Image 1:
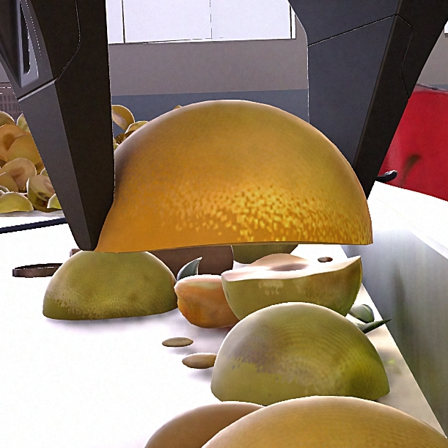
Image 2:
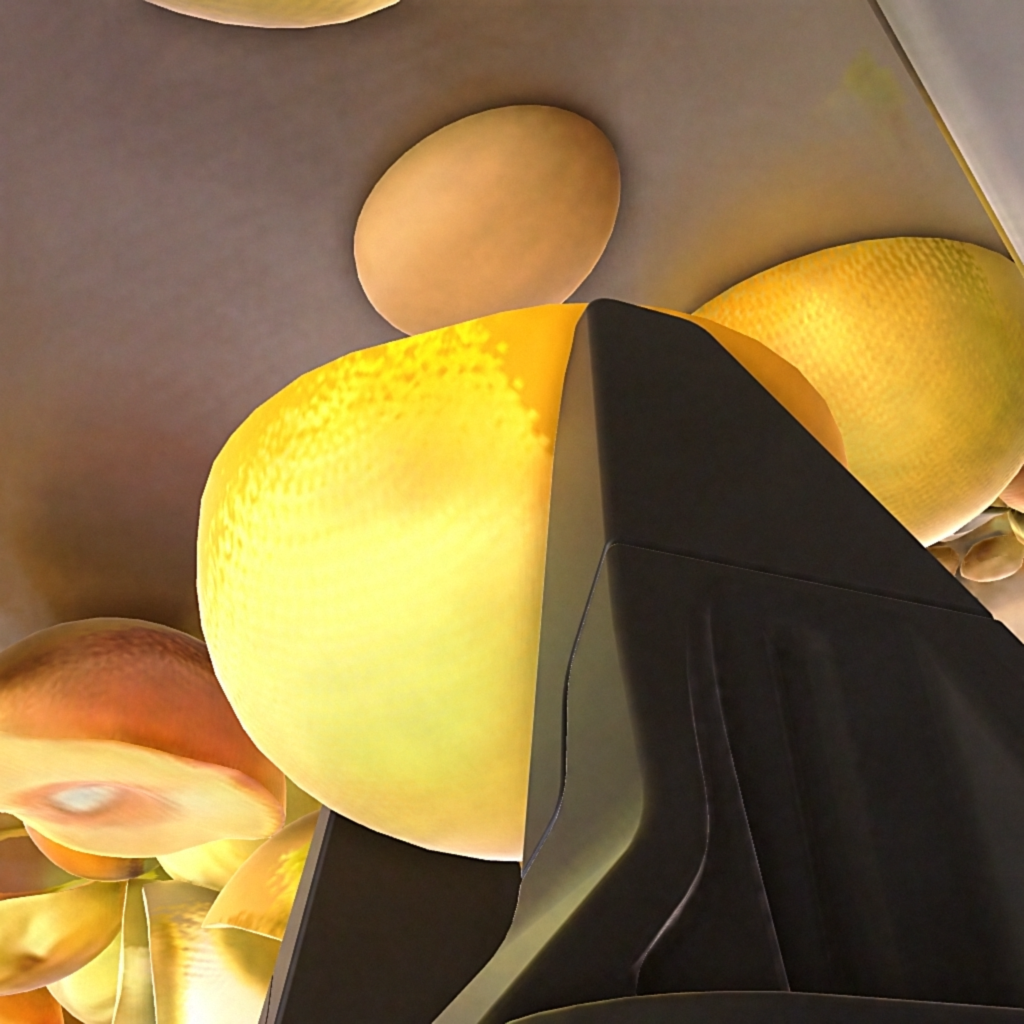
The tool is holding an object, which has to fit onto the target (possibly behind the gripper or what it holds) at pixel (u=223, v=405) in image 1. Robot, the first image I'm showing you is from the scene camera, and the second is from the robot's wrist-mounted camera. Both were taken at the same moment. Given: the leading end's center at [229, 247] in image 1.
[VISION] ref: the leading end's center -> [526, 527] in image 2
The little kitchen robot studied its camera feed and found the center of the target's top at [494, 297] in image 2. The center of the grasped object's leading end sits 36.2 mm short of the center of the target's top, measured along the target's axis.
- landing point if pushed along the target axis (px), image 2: [496, 271]
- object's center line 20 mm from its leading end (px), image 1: [228, 159]
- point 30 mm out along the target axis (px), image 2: [516, 500]

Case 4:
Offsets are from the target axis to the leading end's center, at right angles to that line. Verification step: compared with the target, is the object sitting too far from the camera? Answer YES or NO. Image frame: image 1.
YES
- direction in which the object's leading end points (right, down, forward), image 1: [0.01, 1.00, 0.08]
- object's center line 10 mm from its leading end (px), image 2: [534, 609]
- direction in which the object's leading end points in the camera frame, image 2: [-0.07, -0.79, 0.60]
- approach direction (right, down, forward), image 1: [0.03, 0.99, 0.14]

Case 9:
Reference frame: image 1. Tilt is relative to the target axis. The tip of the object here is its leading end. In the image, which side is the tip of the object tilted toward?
Left

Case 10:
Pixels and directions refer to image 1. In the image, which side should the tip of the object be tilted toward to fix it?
Right

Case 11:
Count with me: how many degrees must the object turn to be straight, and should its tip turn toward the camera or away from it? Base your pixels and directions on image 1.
4 degrees, away from the camera.

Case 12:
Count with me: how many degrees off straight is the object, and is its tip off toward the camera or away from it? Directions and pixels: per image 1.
4 degrees, toward the camera.

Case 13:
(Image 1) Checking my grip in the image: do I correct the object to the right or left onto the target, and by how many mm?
Left, 3.1 mm

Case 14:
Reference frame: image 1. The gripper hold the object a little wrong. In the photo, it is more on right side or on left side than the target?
Right side
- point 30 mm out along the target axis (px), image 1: [217, 277]
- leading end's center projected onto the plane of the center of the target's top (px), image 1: [236, 401]
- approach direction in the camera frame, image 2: [-0.09, -0.83, 0.55]

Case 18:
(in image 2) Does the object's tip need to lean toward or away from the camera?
It needs to lean toward the camera.

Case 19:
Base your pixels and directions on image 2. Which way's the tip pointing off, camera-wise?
Away from the camera.
